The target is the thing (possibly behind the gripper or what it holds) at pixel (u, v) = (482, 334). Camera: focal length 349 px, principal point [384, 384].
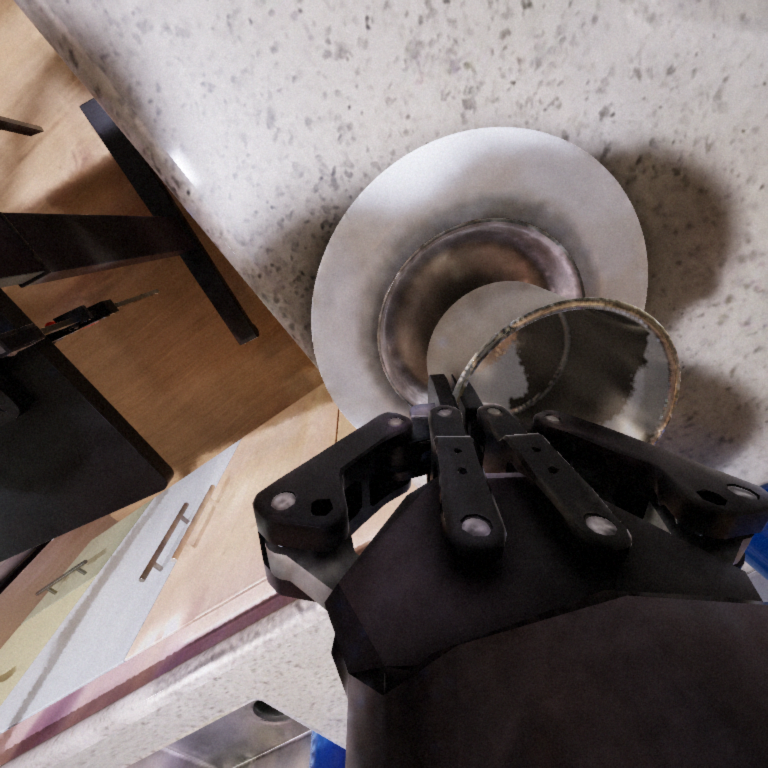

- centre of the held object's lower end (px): [497, 354]
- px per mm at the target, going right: 1.6
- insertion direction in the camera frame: [-0.08, -0.41, 0.91]
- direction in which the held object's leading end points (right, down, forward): [-0.06, -0.41, 0.91]
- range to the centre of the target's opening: 23.1 cm
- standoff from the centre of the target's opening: 3.5 mm
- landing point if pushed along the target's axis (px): [495, 352]
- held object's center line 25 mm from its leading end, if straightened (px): [513, 369]
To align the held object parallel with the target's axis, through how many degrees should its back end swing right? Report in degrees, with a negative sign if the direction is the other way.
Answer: +1
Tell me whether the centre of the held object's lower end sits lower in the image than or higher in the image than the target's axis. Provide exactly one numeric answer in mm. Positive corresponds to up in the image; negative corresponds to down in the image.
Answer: -12.3
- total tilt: 1°
